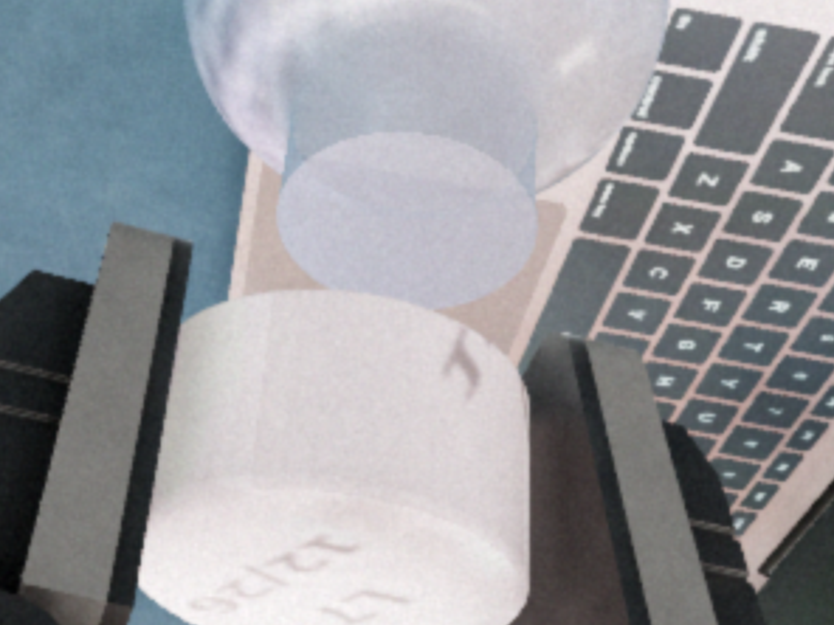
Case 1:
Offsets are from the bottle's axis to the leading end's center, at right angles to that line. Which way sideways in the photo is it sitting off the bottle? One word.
left
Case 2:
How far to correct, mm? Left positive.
-4 mm
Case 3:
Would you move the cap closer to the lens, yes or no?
No
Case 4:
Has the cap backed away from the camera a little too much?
No
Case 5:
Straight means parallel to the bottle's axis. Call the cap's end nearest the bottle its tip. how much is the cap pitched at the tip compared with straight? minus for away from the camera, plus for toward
+4°
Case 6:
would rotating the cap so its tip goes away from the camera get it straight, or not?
yes
